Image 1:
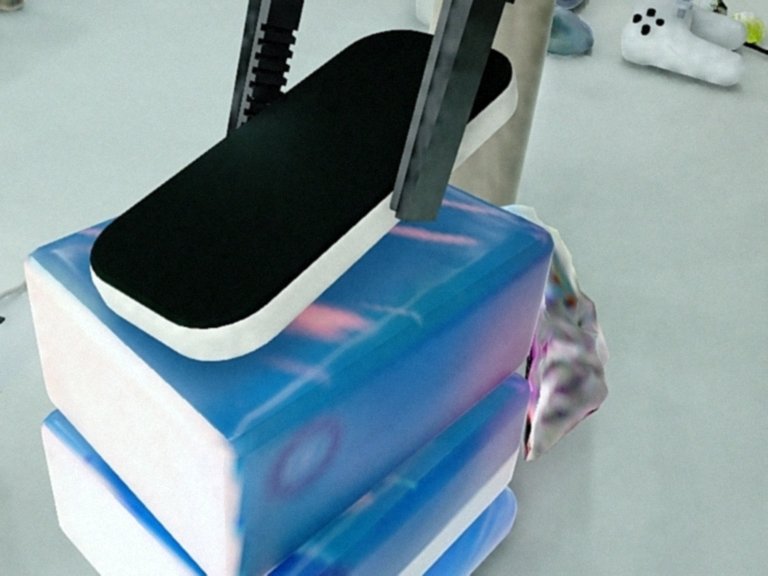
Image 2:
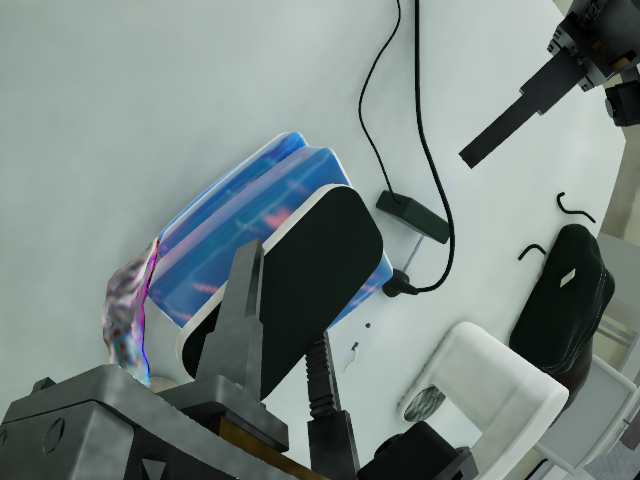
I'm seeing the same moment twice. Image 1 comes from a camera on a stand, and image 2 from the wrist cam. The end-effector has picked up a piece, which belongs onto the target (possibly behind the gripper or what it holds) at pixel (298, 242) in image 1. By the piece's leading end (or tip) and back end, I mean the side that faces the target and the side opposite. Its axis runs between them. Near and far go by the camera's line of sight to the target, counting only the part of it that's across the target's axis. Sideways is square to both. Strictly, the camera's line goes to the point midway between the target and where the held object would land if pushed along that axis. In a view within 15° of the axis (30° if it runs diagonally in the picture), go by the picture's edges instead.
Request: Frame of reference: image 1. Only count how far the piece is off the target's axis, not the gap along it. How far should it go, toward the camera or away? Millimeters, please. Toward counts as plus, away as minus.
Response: -4.0 mm

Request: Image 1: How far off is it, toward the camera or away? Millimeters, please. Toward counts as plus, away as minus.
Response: +4.0 mm

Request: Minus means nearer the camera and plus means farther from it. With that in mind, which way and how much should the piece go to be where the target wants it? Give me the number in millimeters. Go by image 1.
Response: +4.0 mm

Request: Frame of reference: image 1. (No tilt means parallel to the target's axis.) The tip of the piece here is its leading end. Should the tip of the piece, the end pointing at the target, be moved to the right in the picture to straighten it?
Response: No

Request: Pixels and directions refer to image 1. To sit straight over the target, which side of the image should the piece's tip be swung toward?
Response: Left

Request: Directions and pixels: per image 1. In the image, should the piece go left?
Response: Yes

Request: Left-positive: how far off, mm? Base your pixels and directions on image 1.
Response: -6.5 mm

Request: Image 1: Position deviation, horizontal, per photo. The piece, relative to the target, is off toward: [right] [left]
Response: Right

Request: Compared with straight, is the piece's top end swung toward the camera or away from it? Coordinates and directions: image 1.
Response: The top end is swung toward the camera.

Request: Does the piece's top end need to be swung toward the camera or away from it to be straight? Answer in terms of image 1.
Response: The top end needs to be swung away from the camera.

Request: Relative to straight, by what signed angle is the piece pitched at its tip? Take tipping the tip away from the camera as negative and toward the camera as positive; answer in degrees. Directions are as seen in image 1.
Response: -9°
